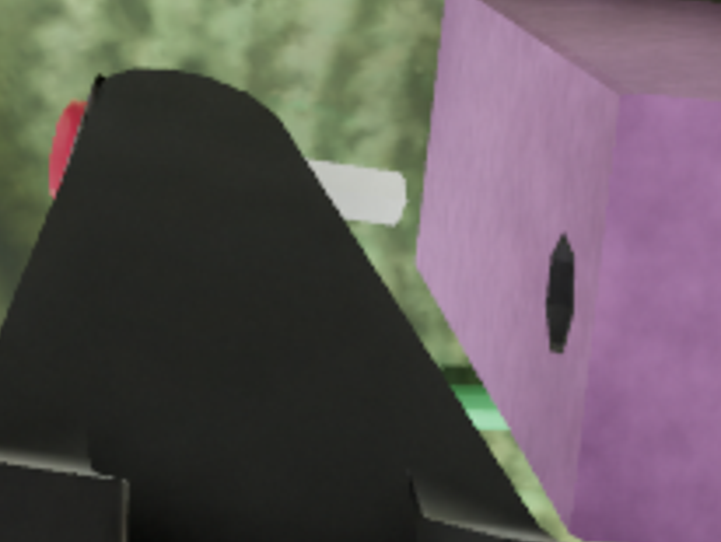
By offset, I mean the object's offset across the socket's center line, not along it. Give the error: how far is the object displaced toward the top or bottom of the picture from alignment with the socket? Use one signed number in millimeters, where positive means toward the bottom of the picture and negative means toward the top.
-3 mm
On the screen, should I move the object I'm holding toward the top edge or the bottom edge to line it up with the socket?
bottom
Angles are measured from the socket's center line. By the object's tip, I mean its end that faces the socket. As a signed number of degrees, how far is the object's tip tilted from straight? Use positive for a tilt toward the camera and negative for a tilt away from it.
-12°
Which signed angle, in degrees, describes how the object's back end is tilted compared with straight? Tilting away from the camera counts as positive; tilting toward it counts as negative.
-12°
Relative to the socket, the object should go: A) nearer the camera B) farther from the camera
B
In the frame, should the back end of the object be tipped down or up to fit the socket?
down
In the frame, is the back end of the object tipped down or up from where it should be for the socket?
up
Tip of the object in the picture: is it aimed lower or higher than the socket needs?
lower
